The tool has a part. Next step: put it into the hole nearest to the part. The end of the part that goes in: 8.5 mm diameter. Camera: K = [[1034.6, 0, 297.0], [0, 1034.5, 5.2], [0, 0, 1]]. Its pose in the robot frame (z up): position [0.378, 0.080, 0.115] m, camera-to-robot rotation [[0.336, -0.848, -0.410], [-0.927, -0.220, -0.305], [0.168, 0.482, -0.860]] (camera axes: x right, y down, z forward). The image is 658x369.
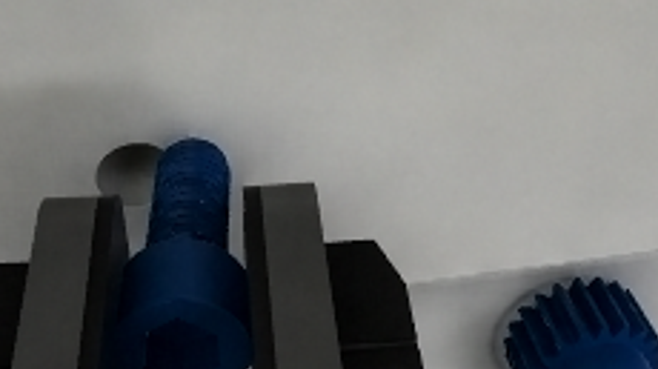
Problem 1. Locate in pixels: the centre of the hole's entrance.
(136, 176)

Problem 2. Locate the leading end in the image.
(193, 168)

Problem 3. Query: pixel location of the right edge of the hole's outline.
(176, 172)

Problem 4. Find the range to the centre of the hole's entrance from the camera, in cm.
12.1 cm

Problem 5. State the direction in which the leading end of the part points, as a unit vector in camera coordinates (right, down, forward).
[-0.05, -0.45, 0.89]

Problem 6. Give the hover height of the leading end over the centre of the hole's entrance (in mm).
1.4 mm

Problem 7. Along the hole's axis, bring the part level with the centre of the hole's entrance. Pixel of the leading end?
(192, 161)

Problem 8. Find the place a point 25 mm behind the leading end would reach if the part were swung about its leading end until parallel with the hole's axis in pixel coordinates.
(216, 336)

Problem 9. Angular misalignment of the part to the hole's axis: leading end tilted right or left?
Right

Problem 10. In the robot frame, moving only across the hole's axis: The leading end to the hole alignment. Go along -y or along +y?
+y

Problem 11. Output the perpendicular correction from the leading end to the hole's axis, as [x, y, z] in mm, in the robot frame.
[-3.5, 5.6, 0.0]

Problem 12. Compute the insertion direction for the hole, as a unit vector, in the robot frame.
[0.00, 0.00, -1.00]

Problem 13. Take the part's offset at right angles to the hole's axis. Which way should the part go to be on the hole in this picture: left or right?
left

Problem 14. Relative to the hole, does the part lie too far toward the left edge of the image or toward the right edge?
It lies too far toward the right edge.

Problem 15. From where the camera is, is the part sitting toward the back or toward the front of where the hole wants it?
front

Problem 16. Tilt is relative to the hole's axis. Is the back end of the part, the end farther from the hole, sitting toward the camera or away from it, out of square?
Toward the camera

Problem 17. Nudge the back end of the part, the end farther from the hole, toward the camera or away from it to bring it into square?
Away from it

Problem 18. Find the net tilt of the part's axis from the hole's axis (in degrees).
7 degrees
